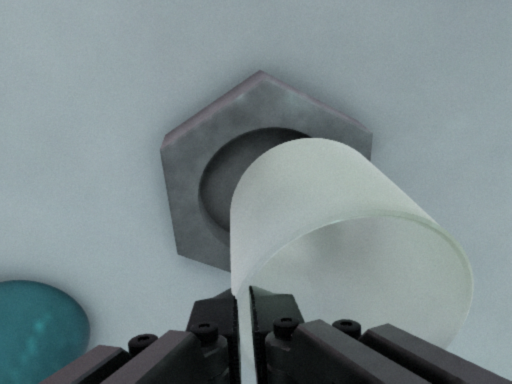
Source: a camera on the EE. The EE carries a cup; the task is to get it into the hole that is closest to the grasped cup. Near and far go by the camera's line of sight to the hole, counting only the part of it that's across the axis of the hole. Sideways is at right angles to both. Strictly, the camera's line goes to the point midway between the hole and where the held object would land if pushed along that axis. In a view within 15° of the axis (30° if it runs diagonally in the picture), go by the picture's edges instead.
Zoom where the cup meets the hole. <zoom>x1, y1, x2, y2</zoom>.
<zoom>150, 0, 460, 310</zoom>
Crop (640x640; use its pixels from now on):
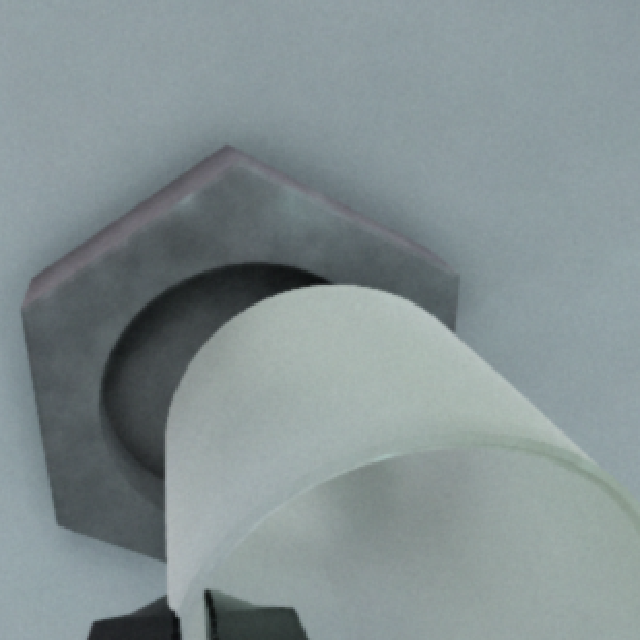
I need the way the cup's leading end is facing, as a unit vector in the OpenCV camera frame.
[-0.10, -0.44, 0.89]
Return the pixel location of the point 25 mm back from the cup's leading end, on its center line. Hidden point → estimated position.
(344, 482)
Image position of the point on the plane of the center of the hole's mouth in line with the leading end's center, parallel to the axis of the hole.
(305, 395)
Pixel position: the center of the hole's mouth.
(249, 406)
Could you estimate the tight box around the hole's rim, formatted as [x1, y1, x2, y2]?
[99, 262, 393, 529]
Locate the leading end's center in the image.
(320, 428)
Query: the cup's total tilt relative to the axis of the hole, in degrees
0
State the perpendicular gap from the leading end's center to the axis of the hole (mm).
15.3
